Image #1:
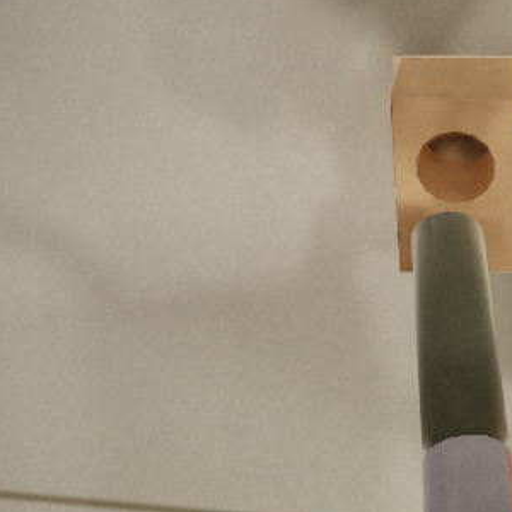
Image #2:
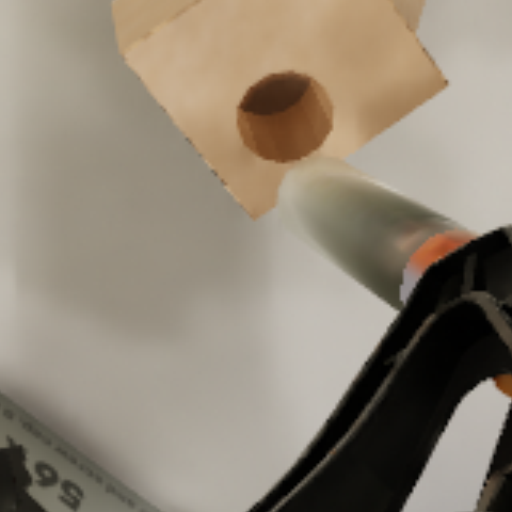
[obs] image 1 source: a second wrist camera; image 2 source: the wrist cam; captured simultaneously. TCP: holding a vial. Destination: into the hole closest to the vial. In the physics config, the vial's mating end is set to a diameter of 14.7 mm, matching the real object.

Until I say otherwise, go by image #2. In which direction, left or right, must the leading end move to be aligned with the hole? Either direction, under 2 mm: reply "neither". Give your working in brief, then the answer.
Leading end at [317, 197], hole at [285, 117]
Gap along the axis ≈ 32.3 mm
Pushed straight in, it lands at [284, 119]
Its miss has a component of 2.3 px left
Scale that way ≈ 5.5 px/mm
Offset = 2.3 / 5.5 = 0.4 mm
Final answer: neither
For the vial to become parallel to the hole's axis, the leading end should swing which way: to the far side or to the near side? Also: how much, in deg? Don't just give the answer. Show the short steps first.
Leading end at [317, 197]
30 mm back along its center line: [385, 241]
If it were straight, that would be at [356, 288]
The difference has a component of 27.5 px to the near side
At about 5.89 px/mm, that's 27.5 / 5.89 = 4.7 mm
Its tail end leans asin(4.7 / 30) = 9° that way, so its leading end points to the far side
Final answer: Near side, 9°
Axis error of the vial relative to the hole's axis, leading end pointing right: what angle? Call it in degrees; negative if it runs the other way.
-13
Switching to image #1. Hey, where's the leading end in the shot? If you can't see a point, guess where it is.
[447, 235]
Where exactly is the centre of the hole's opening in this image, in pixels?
[455, 167]
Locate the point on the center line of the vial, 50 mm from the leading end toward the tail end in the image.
[465, 441]
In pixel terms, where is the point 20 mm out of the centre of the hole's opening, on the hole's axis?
[451, 208]
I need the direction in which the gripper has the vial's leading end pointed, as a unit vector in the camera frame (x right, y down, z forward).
[-0.12, -0.67, 0.73]
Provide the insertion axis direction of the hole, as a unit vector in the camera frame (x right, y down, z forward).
[-0.02, -0.47, 0.88]
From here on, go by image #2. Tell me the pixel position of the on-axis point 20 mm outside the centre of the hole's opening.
[305, 163]
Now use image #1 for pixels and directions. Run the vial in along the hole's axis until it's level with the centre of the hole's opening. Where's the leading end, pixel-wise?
[454, 166]
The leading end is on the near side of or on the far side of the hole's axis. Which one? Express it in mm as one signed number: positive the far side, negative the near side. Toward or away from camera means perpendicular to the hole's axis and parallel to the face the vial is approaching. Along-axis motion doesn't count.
-0.4
